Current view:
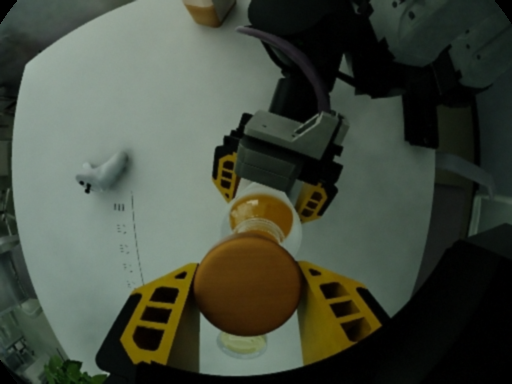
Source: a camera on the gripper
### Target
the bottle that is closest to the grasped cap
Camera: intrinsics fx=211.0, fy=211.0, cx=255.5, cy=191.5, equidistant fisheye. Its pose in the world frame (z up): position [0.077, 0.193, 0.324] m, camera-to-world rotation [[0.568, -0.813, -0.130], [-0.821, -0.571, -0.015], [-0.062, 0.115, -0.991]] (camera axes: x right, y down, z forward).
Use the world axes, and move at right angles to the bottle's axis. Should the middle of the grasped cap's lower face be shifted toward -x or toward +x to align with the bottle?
+x
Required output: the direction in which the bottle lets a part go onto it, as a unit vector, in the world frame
[0.00, 0.00, -1.00]
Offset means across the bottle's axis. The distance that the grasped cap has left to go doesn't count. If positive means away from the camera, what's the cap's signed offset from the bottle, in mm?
+9.2 mm
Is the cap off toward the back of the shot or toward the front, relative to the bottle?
Toward the back
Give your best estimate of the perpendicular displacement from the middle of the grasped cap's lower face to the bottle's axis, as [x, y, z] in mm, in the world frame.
[9.7, 0.9, 0.0]
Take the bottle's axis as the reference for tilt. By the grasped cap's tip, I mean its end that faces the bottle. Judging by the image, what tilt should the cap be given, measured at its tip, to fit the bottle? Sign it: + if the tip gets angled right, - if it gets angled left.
7°
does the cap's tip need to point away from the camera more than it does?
no
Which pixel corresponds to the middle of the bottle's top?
[255, 254]
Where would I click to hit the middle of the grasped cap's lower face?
[246, 275]
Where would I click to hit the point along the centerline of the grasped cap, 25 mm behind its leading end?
[249, 291]
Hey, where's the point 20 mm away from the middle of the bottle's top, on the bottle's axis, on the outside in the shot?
[253, 270]
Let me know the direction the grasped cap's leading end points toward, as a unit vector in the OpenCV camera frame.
[-0.10, 0.10, 0.99]
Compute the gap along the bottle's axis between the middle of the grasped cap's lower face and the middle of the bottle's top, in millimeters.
10.6 mm
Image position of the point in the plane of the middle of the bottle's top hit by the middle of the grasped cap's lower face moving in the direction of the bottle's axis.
[247, 267]
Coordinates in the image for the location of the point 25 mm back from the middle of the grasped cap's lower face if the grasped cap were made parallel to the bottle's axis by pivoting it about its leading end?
[240, 301]
